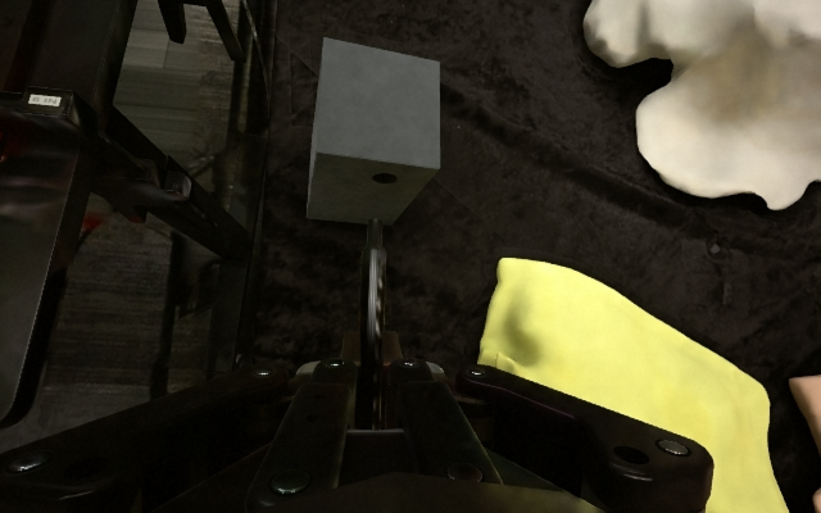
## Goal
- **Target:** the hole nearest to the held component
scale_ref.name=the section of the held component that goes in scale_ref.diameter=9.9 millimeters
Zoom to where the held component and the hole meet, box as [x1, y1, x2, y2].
[310, 140, 490, 320]
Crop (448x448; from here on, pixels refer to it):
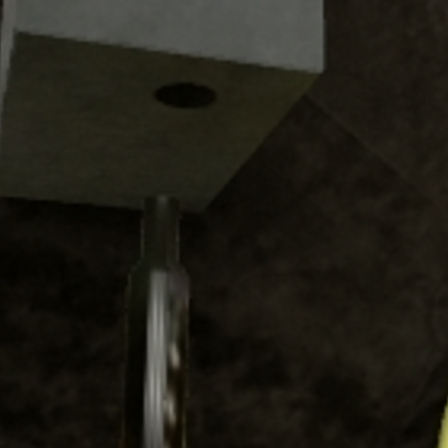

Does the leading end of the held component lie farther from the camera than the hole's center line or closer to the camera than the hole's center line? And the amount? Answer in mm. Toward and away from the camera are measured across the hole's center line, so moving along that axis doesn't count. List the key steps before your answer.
Leading end at [161, 200], hole at [185, 96]
Gap along the axis ≈ 19.4 mm
Pushed straight in, it lands at [165, 90]
Its miss has a component of 4.5 px closer to the camera
Scale that way ≈ 2.39 px/mm
Offset = 4.5 / 2.39 = 1.9 mm
Answer: 1.9 mm closer

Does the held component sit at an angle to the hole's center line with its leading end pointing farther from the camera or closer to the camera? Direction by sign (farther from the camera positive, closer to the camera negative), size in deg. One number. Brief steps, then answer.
If it were straight, the held component would be seen about 72° from end-on
It's seen about 77° from end-on
Its tail end leans 77 - 72 = 5° farther from the camera, so its leading end points closer to the camera
Answer: -5
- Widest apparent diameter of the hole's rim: 63 px
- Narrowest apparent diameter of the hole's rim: 25 px
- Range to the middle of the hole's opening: 17.7 cm
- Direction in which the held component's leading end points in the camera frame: [0.02, -0.99, 0.15]
